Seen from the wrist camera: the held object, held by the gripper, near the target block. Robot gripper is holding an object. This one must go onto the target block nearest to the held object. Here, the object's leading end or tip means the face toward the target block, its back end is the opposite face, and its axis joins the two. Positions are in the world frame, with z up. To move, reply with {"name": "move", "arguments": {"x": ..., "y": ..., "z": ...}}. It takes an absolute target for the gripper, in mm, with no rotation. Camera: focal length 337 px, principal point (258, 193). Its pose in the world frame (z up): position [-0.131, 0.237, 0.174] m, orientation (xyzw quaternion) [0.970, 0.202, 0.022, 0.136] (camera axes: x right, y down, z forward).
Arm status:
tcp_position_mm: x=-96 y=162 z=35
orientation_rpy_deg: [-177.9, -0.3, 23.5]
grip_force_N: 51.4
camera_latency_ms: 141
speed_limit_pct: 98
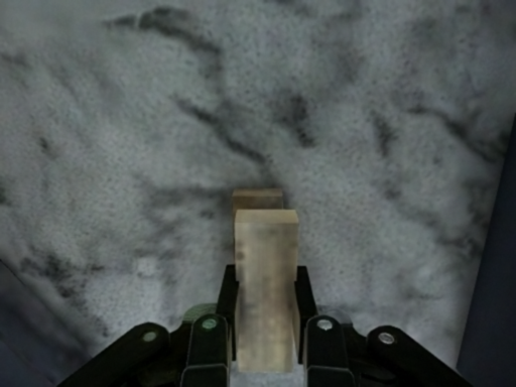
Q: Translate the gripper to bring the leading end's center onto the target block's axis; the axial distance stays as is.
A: {"name": "move", "arguments": {"x": -99, "y": 160, "z": 35}}
